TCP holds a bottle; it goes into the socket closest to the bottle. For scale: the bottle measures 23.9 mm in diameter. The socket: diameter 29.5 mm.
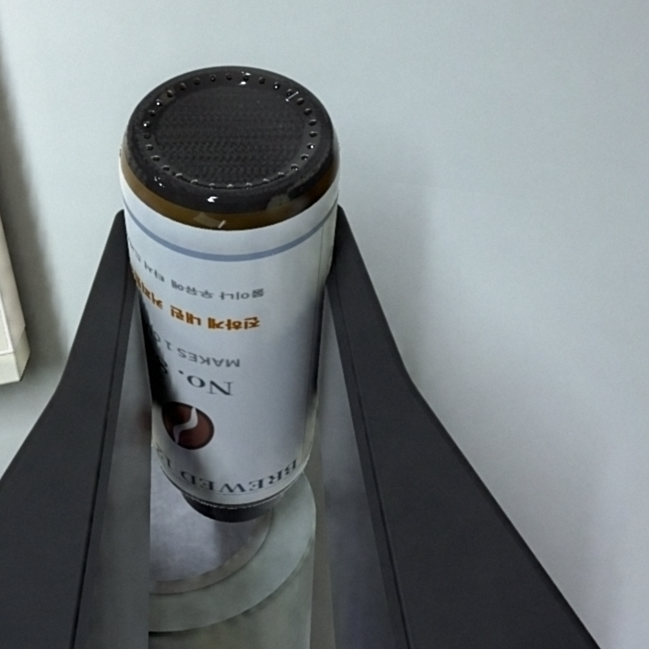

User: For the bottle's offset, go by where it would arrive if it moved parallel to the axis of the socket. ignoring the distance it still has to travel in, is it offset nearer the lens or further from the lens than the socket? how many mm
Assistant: nearer the lens, 4.4 mm
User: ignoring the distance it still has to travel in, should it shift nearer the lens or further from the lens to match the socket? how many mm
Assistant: further from the lens, 4.4 mm
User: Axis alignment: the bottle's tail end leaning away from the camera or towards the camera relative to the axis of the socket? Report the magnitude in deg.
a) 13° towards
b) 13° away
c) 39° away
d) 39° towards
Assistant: a
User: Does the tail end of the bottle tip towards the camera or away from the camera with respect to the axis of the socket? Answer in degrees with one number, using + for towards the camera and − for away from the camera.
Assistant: 13
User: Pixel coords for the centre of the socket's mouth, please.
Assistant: (168, 507)
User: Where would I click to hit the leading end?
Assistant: (232, 471)
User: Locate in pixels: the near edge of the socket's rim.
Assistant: (169, 580)
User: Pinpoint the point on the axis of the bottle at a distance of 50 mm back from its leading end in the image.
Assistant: (231, 256)
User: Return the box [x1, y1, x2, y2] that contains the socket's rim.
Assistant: [80, 444, 257, 580]
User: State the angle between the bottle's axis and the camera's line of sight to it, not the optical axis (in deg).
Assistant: 30°
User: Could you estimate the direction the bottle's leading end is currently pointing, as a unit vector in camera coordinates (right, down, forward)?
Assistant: [0.01, 0.64, 0.77]
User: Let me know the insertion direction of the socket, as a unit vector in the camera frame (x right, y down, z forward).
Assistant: [0.02, 0.80, 0.61]
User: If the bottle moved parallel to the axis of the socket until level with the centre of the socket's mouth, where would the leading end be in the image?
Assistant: (233, 524)
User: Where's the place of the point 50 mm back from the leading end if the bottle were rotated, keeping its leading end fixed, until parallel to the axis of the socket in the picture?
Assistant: (227, 197)
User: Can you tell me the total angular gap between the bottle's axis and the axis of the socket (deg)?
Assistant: 13°
